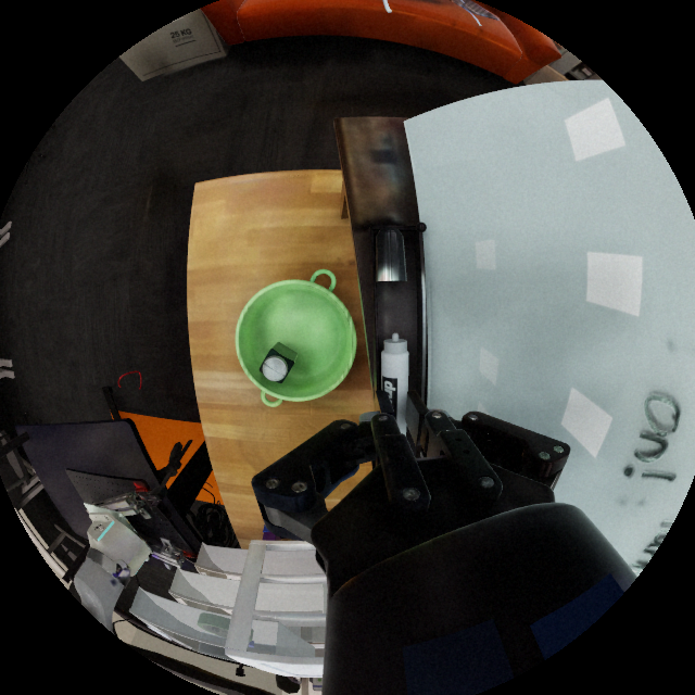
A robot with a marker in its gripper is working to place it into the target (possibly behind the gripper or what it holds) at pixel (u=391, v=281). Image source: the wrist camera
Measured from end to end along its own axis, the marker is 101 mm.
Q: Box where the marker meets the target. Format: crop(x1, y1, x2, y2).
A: crop(280, 250, 480, 450)
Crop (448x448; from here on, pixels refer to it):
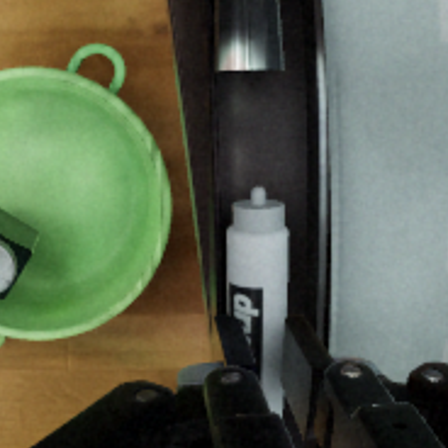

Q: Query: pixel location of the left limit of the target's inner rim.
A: (221, 71)

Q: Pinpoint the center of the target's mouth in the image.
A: (249, 70)

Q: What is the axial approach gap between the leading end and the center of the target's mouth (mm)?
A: 32.0

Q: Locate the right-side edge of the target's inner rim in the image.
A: (278, 70)

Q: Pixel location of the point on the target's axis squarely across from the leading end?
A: (252, 186)

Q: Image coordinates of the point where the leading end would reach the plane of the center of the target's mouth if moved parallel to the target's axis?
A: (255, 70)

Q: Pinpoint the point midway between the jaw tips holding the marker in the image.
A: (257, 345)

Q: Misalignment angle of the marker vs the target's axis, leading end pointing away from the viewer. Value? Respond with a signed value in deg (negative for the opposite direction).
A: 0

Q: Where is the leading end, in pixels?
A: (258, 186)

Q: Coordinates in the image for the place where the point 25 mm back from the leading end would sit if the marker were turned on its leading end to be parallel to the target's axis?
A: (258, 272)

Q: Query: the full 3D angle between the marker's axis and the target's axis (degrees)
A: 1
